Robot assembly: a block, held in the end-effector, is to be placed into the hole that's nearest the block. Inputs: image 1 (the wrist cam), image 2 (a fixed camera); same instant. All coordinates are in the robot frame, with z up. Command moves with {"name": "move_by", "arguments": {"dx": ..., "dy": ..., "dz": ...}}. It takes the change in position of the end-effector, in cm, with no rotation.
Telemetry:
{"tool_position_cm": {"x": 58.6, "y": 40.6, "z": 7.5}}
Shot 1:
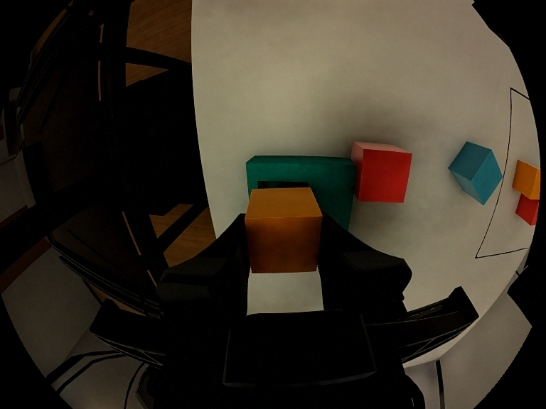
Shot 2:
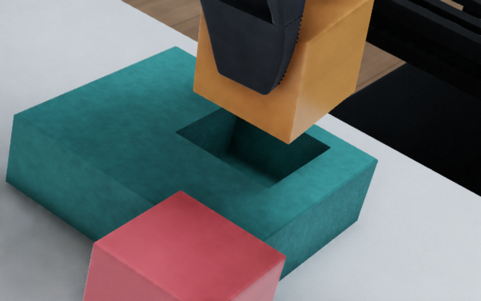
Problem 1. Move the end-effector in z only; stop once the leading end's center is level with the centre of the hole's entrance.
{"name": "move_by", "arguments": {"dx": 0.0, "dy": 0.0, "dz": -2.3}}

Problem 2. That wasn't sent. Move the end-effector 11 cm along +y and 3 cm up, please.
{"name": "move_by", "arguments": {"dx": 0.0, "dy": 11.0, "dz": 3.0}}
